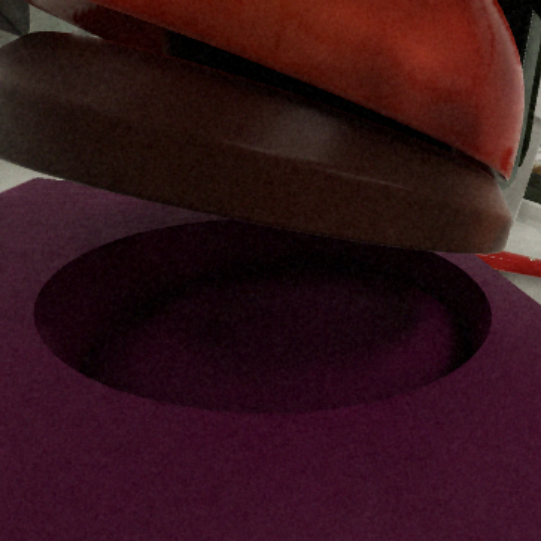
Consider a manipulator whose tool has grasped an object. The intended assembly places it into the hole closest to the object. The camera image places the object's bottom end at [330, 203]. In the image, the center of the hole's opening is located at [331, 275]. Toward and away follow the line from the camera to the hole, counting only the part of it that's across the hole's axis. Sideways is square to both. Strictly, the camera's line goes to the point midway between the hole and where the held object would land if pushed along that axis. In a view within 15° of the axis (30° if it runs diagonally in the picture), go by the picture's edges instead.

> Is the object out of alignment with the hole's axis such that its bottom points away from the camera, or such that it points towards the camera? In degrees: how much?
towards, 9°
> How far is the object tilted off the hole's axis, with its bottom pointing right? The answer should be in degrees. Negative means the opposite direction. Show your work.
Bottom at [330, 203]
30 mm back along its center line: [347, 23]
If it were straight, that would be at [339, 8]
The difference has a component of 10.0 px right
At about 7.43 px/mm, that's 10.0 / 7.43 = 1.3 mm
Its top leans asin(1.3 / 30) = 2° that way, so its bottom points left
=> -2
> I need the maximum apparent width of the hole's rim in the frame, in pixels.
457 px
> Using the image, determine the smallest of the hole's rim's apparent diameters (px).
192 px
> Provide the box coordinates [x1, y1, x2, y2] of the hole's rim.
[33, 218, 490, 411]
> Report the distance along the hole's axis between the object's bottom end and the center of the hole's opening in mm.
15.9 mm
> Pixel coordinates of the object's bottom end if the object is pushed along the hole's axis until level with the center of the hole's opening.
[326, 275]
